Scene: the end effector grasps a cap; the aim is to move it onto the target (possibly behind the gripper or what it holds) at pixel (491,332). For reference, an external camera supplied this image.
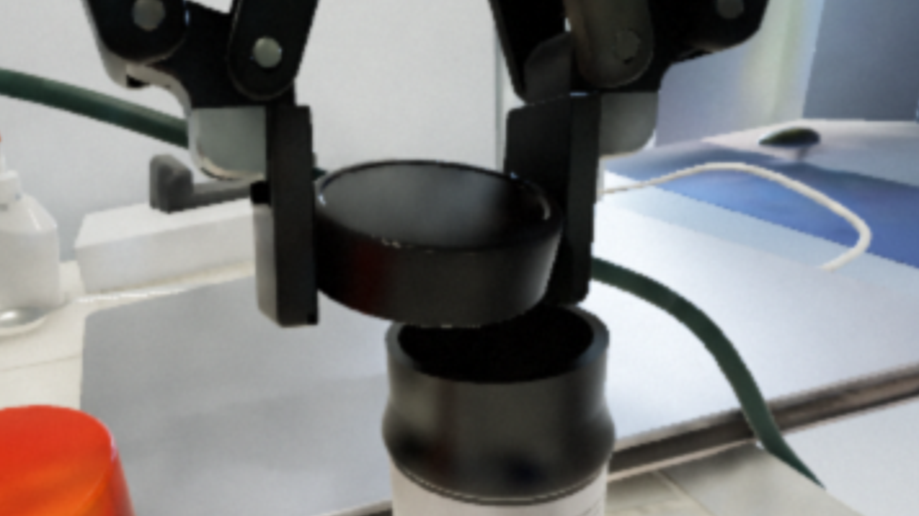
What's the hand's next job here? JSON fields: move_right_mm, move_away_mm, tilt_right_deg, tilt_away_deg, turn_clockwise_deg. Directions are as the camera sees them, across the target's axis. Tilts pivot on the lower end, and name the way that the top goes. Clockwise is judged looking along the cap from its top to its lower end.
{"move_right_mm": 12.8, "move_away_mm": -0.9, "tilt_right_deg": -11, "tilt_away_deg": 6, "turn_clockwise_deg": 0}
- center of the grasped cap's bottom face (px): [419, 266]
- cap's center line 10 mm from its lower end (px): [426, 217]
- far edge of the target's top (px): [486, 292]
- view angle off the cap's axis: 64°
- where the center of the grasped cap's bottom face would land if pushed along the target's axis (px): [422, 332]
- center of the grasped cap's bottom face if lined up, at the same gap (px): [491, 263]
